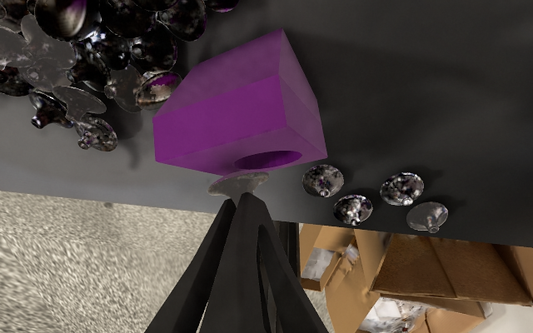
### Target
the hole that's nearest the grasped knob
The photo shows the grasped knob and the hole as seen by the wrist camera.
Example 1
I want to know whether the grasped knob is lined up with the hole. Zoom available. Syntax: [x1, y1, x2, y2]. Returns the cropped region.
[120, 80, 350, 310]
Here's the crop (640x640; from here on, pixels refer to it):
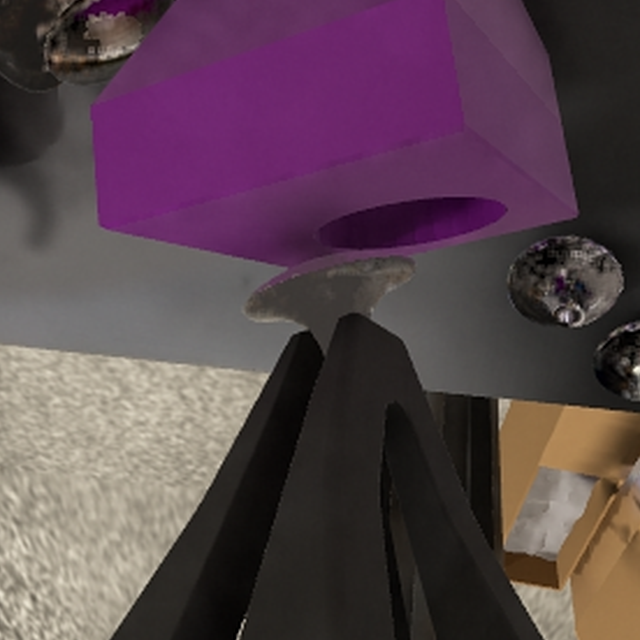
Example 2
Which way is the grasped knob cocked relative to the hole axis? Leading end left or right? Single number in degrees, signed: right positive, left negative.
-7
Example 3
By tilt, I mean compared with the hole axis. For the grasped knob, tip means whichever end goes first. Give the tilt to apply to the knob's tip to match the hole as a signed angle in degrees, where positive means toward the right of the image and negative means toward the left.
+7°
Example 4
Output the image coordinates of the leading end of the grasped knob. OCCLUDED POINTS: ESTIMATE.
(324, 260)
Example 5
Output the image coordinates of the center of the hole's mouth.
(410, 225)
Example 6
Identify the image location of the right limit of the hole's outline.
(506, 212)
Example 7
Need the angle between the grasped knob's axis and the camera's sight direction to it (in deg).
77
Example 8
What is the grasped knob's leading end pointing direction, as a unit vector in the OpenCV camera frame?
[-0.27, -0.94, 0.22]
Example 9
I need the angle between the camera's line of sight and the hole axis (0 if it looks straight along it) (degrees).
77
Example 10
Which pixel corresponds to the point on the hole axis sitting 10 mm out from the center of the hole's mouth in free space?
(419, 281)
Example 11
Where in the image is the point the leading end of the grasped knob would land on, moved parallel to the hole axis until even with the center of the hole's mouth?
(321, 235)
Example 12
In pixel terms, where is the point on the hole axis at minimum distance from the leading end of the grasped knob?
(414, 250)
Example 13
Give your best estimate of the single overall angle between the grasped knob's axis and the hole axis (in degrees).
8
